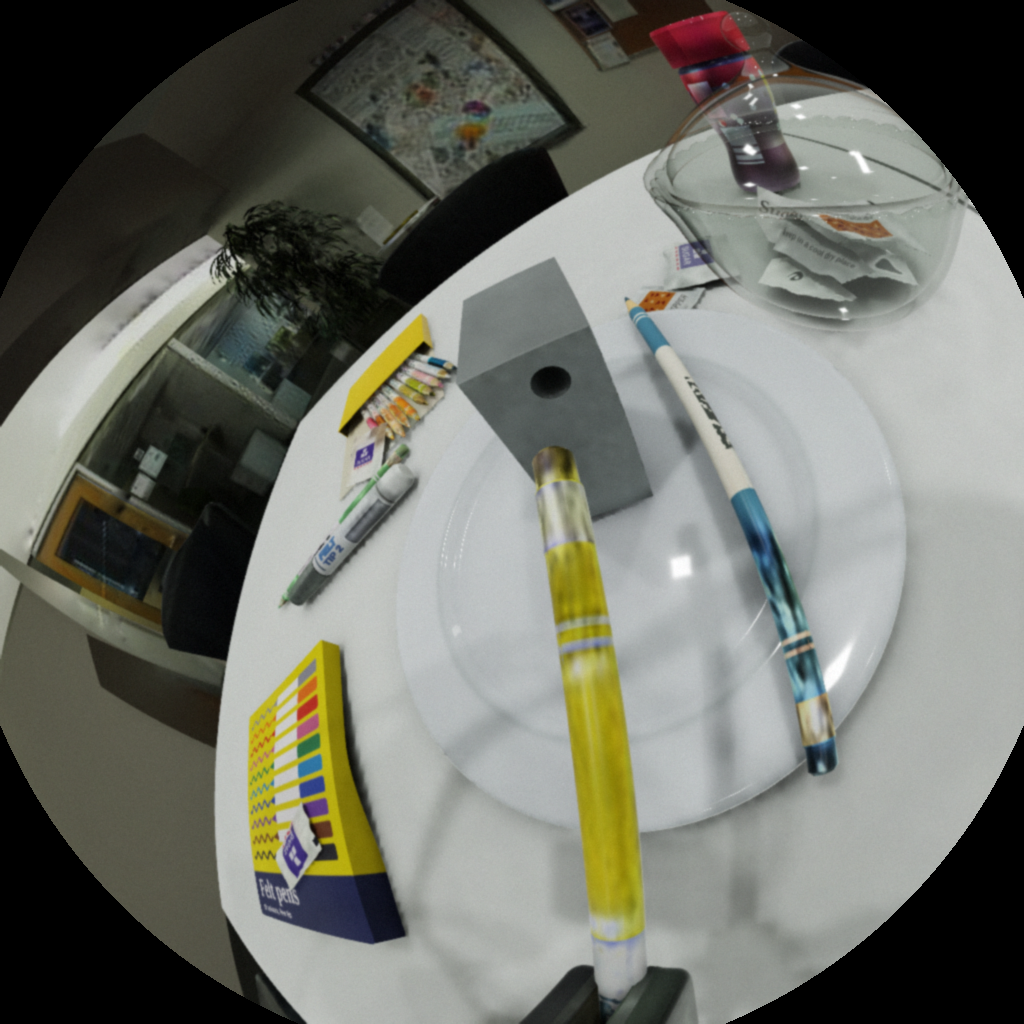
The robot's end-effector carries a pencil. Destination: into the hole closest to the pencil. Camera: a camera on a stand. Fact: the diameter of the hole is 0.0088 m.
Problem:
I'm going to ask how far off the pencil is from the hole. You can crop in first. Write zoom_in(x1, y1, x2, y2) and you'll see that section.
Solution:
zoom_in(340, 270, 740, 670)
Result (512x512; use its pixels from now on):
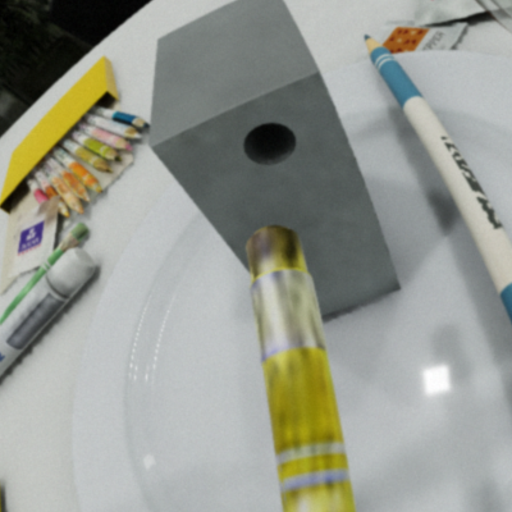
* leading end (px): [271, 237]
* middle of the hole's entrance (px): [269, 144]
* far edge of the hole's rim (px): [274, 164]
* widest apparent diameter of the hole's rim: 53 px
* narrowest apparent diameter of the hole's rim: 41 px
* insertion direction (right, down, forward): [-0.06, -0.82, 0.57]
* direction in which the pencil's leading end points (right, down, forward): [-0.10, -0.88, 0.47]
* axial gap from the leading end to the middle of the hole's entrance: 2.54 cm
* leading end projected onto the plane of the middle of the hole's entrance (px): [250, 124]

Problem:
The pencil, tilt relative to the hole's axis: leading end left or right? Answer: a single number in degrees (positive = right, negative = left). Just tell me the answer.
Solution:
-1

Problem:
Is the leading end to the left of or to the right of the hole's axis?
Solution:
left

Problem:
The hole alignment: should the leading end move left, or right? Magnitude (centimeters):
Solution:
0.25 cm right

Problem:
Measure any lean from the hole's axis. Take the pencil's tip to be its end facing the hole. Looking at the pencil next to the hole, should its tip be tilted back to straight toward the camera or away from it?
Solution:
Its tip should be tilted back away from the camera.

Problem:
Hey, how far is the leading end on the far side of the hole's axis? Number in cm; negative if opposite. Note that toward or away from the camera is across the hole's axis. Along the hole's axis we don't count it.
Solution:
-0.48
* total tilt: 7 degrees
